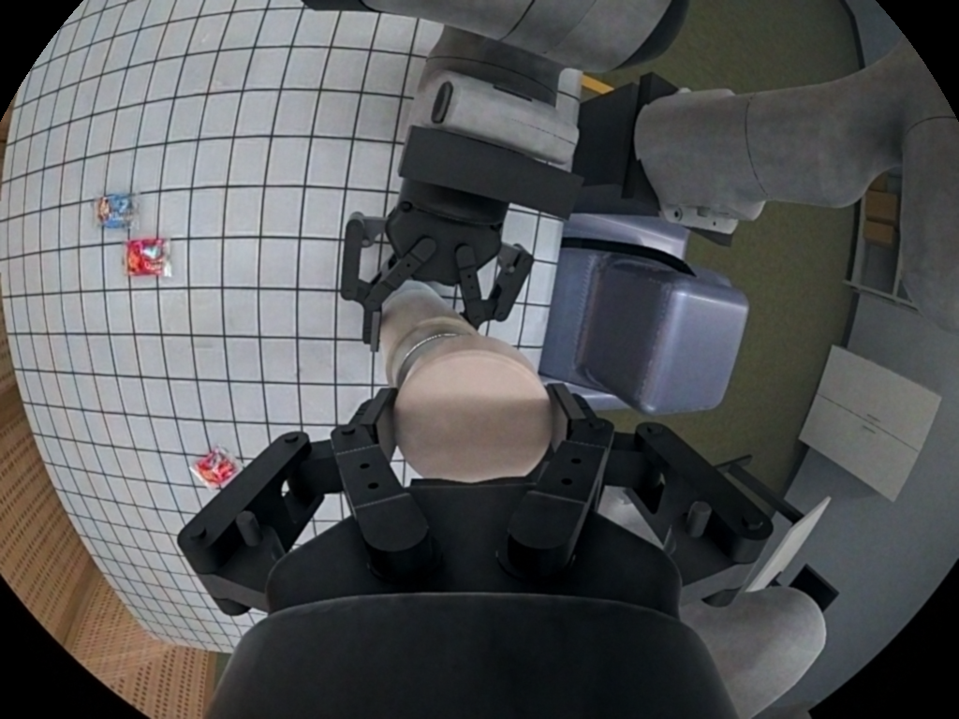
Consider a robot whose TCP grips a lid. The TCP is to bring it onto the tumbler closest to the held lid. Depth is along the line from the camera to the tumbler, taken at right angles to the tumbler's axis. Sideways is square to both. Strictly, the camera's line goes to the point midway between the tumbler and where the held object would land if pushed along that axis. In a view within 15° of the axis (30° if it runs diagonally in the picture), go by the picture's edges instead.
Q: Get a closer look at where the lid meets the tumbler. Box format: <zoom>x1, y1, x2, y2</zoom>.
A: <zoom>350, 290, 580, 520</zoom>
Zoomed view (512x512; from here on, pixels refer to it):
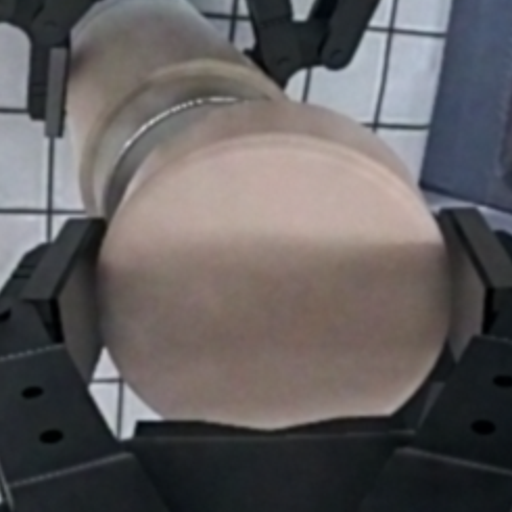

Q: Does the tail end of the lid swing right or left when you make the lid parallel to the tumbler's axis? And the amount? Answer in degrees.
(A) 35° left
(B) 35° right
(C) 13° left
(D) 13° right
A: D

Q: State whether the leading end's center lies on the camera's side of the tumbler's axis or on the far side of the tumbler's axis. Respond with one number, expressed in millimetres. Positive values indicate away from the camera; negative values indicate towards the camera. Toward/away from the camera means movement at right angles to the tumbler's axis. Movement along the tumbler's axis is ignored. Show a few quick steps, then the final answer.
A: Leading end at [273, 253], tumbler at [215, 207]
Gap along the axis ≈ 38.4 mm
Pushed straight on, it lands at [228, 181]
Its miss has a component of 15.9 px towards the camera
Scale that way ≈ 3.67 px/mm
Offset = 15.9 / 3.67 = 4.3 mm
So: -4.3

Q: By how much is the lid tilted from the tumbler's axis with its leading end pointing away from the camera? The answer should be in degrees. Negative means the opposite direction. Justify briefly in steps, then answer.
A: Leading end at [273, 253]
20 mm back along its center line: [273, 298]
If it were straight, that would be at [304, 302]
The difference has a component of 16.5 px towards the camera
At about 4.52 px/mm, that's 16.5 / 4.52 = 3.7 mm
Its tail end leans asin(3.7 / 20) = 11° that way, so its leading end points away from the camera
So: 11

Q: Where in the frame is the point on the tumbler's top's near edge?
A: [159, 112]

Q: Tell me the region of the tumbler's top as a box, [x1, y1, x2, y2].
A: [99, 95, 325, 307]

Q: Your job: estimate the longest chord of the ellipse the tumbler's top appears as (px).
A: 230 px

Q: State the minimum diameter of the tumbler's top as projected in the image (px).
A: 204 px

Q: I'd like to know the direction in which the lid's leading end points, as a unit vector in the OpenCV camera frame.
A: [-0.02, -0.30, 0.95]

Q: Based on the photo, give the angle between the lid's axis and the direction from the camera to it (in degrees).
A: 24°

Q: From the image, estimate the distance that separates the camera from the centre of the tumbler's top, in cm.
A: 20.1 cm

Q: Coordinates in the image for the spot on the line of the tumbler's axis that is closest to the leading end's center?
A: [258, 282]
